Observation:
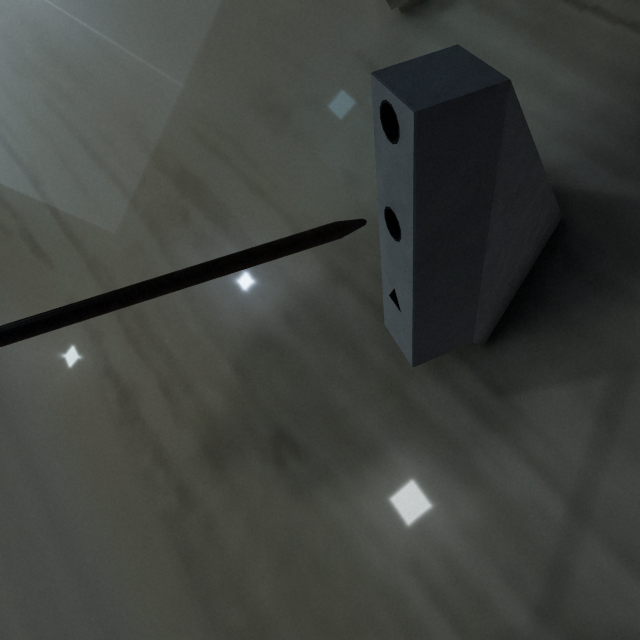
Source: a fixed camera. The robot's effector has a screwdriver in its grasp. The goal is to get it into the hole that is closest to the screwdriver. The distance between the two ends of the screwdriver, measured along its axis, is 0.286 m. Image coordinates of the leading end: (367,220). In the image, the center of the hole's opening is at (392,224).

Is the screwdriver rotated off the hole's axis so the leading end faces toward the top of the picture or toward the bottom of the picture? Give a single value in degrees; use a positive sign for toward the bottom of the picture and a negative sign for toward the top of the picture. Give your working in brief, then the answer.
Leading end at (367,220)
50 mm back along its center line: (194,275)
If it were straight, that would be at (197,283)
The difference has a component of 8.6 px toward the top of the picture
At about 3.84 px/mm, that's 8.6 / 3.84 = 2.2 mm
Its back end leans asin(2.2 / 50) = 3° that way, so its leading end points toward the bottom of the picture
So: 3
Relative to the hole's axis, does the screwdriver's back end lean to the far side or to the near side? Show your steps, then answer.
If it were straight, the screwdriver would be seen about 73° from end-on
It's seen about 70° from end-on
Its back end leans 73 - 70 = 3° to the near side, so its leading end points to the far side
So: near side
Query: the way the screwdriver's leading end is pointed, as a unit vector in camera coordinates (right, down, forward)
[0.92, -0.32, 0.22]
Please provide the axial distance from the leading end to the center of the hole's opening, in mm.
6.5
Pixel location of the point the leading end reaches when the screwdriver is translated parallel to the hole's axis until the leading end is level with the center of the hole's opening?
(388,213)
